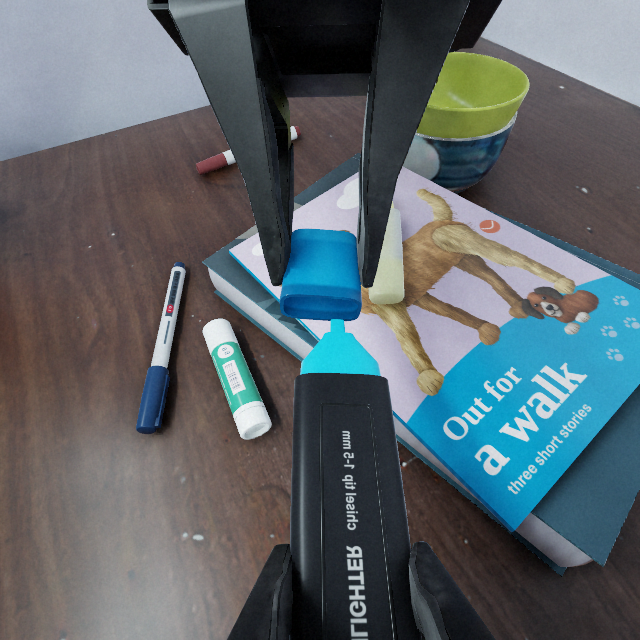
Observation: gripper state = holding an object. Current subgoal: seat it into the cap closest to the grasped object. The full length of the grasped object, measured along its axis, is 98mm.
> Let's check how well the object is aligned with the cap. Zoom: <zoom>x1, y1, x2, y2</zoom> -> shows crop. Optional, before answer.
<zoom>230, 260, 430, 460</zoom>
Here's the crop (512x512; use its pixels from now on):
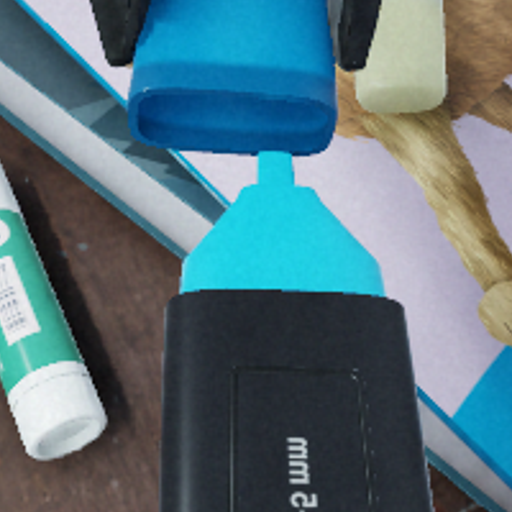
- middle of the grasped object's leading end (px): [274, 153]

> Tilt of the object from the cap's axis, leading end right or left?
left

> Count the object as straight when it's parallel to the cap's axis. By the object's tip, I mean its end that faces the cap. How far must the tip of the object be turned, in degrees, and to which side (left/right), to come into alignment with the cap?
3 degrees, right
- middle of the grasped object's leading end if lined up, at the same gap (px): [231, 135]
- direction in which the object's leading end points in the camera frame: [-0.01, -0.76, 0.65]
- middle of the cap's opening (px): [231, 124]

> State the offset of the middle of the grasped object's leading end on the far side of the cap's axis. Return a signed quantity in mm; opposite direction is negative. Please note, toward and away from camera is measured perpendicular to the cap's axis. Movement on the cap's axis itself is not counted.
+3.5

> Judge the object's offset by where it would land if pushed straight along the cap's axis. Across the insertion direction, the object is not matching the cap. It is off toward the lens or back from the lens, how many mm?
Back from the lens, 3.5 mm.
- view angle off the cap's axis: 53°
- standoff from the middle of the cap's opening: 1.9 mm
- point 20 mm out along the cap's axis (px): [225, 260]

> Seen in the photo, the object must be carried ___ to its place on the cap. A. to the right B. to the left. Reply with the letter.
B

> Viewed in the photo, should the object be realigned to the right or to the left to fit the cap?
Left

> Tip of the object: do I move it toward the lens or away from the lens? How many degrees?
Toward the lens, 5°

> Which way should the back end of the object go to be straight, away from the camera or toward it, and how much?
Away from the camera, 5 degrees.
